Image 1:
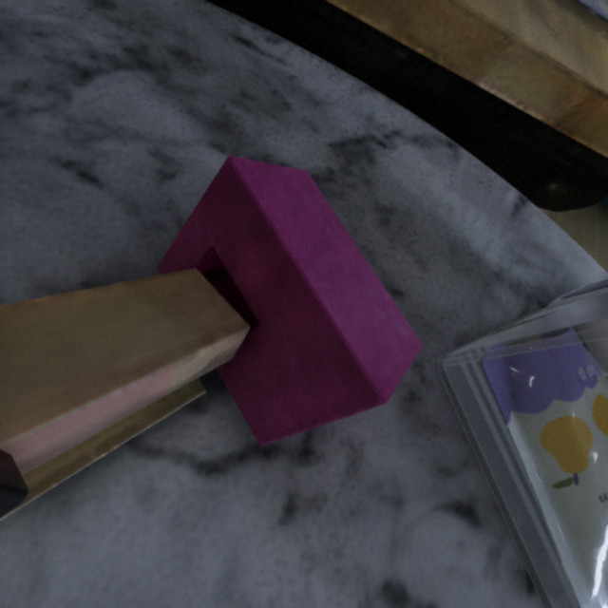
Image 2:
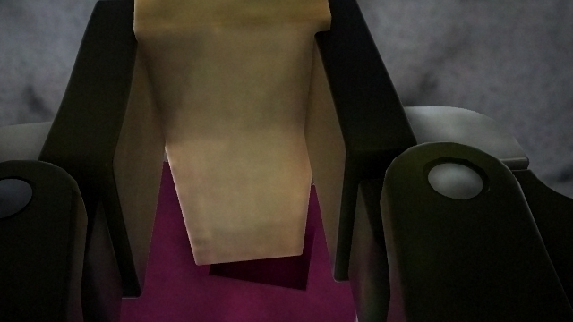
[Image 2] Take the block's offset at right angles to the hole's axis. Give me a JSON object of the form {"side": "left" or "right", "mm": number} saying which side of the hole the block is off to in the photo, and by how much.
{"side": "left", "mm": 2.3}
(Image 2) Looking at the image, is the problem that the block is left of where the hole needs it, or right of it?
It's left of it.
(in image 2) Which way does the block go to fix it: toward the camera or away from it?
Toward the camera, 3.1 mm.
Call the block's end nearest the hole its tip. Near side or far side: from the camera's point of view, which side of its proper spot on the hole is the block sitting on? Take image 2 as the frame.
Far side
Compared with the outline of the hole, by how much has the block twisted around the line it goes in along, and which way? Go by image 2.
Anticlockwise, 16°.
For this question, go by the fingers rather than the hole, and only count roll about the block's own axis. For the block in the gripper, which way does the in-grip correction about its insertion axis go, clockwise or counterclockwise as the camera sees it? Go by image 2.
clockwise
